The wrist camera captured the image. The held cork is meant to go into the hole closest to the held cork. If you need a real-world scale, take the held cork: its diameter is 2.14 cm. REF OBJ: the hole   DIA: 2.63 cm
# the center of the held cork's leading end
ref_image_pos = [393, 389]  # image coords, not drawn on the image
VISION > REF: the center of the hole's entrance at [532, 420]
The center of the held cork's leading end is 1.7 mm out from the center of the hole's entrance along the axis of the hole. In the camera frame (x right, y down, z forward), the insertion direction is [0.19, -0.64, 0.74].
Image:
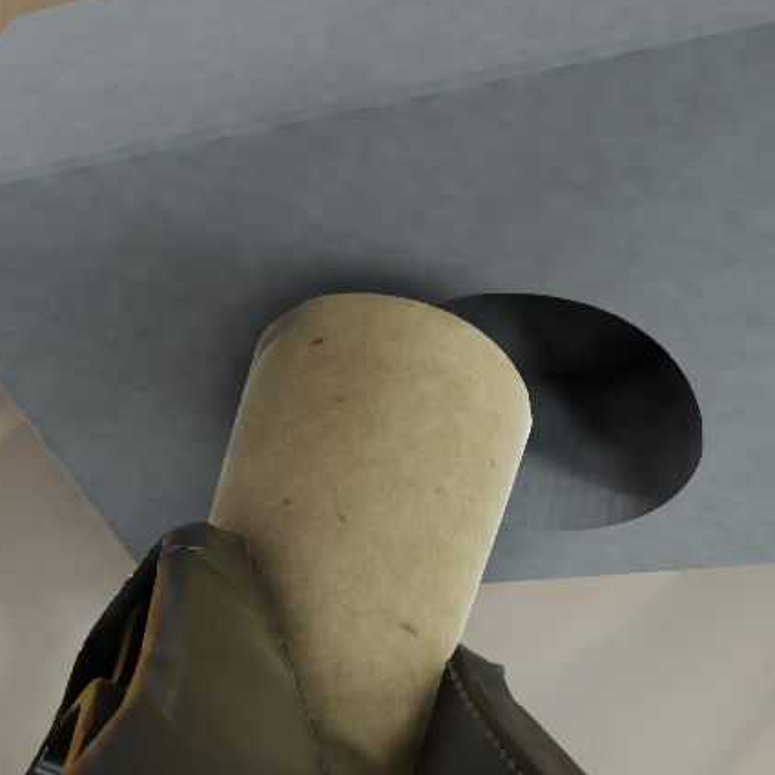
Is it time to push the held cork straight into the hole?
No. Tilt the held cork's tail end 4° nearer to the camera, pivoting on its leading end. Shift the held cork 10.8 mm to the right. Then push it straight in.
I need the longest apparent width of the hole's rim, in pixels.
344
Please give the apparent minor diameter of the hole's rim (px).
232
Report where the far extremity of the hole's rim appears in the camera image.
[500, 523]
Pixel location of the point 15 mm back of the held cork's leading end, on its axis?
[342, 557]
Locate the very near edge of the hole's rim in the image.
[569, 298]
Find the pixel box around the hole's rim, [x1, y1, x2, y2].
[364, 292, 702, 530]
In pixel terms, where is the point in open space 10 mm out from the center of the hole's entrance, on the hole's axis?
[511, 522]
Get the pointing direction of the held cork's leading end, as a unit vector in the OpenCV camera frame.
[0.20, -0.69, 0.69]
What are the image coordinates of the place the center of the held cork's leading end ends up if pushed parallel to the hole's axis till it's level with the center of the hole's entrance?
[398, 373]
